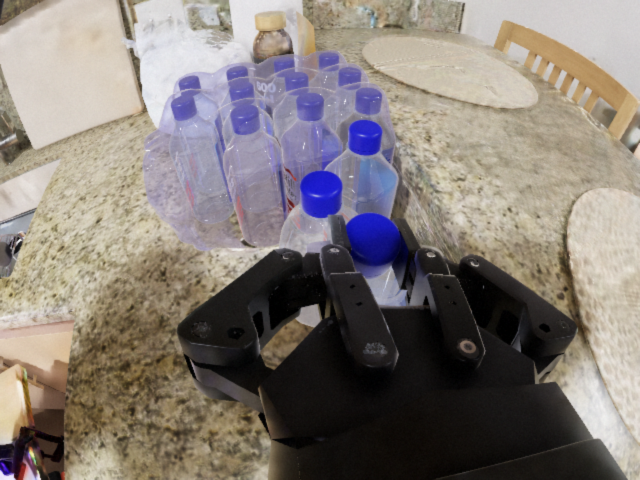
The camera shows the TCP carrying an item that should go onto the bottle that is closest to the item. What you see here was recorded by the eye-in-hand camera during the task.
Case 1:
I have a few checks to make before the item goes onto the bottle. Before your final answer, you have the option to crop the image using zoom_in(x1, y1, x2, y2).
zoom_in(310, 200, 440, 330)
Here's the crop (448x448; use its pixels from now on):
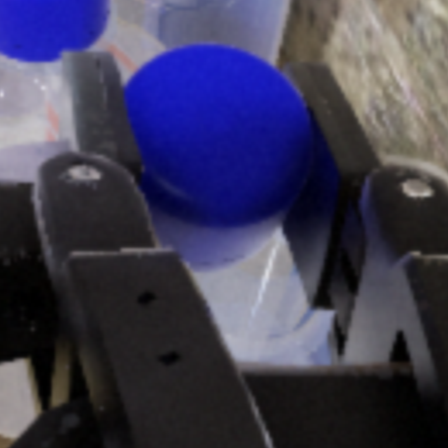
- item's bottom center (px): [194, 184]
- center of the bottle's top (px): [266, 224]
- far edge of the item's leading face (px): [215, 106]
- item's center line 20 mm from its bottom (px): [218, 123]
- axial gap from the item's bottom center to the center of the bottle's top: 6.3 mm
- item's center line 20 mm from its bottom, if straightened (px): [209, 100]
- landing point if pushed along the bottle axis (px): [189, 207]
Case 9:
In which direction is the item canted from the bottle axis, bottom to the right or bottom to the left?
left
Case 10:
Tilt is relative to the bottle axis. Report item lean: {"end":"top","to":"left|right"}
{"end":"top","to":"right"}
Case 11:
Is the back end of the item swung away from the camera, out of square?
No
